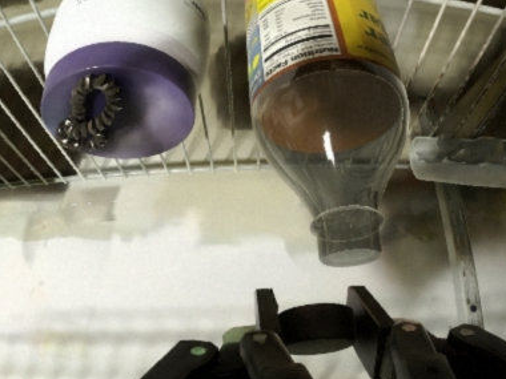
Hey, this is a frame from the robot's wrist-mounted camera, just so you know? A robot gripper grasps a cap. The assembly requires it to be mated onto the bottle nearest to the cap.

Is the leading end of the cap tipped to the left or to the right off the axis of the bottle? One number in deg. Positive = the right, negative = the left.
-2
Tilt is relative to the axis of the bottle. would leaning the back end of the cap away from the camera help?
yes
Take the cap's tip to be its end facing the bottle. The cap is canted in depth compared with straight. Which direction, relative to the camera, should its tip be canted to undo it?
Toward the camera
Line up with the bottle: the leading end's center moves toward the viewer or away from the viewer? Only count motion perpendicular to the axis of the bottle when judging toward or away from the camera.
Toward
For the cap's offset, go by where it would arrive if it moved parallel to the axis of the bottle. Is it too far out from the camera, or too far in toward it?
Too far out from the camera, 6.9 mm.
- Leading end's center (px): (314, 315)
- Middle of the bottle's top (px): (350, 258)
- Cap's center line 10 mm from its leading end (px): (316, 340)
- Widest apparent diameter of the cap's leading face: 78 px
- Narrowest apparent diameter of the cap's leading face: 22 px
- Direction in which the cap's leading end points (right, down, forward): [-0.05, -0.90, 0.43]
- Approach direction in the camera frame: [-0.03, -0.95, 0.31]
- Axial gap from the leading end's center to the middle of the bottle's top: 19.1 mm
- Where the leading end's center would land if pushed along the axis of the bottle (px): (311, 267)
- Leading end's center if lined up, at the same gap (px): (355, 308)
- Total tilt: 7 deg
